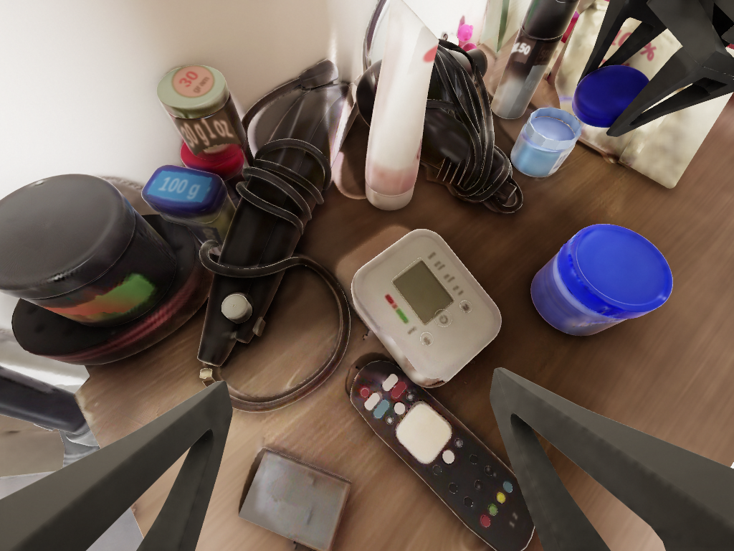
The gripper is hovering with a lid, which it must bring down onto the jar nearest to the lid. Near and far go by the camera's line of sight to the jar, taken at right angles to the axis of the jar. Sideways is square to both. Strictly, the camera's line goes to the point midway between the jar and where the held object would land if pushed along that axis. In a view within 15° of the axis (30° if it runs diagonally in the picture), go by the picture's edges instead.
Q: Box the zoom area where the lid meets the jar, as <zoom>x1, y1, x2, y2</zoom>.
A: <zoom>520, 40, 690, 210</zoom>
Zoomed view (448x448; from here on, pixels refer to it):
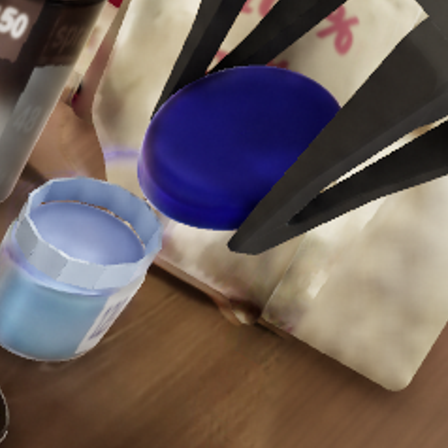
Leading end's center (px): (231, 164)
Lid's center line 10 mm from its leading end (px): (241, 141)
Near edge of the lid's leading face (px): (194, 231)
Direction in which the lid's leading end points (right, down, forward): [0.33, 0.30, 0.90]
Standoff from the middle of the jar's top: 34.8 mm
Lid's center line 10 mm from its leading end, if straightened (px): (251, 136)
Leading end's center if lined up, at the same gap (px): (145, 136)
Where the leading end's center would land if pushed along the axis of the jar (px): (171, 247)

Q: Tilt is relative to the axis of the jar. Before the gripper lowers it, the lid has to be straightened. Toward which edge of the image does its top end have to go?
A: Right

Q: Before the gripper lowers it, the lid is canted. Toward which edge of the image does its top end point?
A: Left

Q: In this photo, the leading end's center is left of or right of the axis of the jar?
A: Right

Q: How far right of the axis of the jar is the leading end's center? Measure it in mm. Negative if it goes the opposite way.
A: 30.1

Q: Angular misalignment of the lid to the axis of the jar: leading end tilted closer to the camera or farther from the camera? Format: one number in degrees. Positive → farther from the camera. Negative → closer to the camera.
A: 19

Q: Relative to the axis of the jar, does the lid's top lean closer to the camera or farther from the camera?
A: Closer
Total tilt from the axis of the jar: 22°
